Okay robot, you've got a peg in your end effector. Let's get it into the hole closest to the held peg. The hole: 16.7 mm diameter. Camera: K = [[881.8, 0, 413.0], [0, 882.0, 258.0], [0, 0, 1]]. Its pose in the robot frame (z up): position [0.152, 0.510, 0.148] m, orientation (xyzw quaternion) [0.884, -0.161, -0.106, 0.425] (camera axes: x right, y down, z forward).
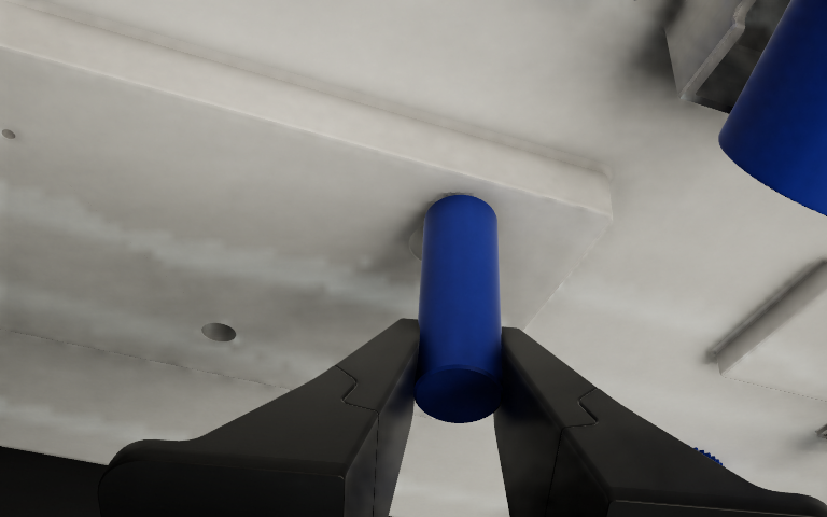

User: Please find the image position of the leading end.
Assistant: (460, 222)
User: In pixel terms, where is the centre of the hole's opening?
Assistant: (446, 245)
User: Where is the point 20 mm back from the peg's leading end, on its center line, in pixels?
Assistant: (459, 284)
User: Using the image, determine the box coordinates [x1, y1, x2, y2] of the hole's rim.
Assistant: [409, 221, 482, 267]
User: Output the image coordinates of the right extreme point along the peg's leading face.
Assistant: (497, 223)
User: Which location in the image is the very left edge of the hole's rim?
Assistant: (409, 244)
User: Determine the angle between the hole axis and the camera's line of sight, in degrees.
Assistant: 51°
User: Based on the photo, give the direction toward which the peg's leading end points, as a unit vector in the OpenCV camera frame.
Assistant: [0.05, -0.66, 0.75]
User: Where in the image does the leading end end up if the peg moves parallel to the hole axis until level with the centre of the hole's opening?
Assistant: (460, 214)
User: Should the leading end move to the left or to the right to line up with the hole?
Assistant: Left
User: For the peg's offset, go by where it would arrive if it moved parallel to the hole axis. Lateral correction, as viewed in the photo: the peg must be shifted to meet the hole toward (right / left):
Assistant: Left
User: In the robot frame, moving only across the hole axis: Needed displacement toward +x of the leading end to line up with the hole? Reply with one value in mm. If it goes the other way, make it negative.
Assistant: -6.9
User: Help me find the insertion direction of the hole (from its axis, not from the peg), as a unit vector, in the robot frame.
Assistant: [0.00, 0.00, -1.00]
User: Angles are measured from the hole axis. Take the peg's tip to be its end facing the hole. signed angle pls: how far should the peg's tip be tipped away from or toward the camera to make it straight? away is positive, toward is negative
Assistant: -10°
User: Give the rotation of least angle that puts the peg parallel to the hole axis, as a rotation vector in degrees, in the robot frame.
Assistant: [10, -4, 0]
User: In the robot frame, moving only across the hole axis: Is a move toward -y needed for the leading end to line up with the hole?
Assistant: Yes
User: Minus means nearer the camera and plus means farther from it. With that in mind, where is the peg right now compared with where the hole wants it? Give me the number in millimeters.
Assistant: -10.9 mm
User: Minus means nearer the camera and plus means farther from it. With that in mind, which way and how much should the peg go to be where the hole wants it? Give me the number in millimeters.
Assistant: +10.9 mm
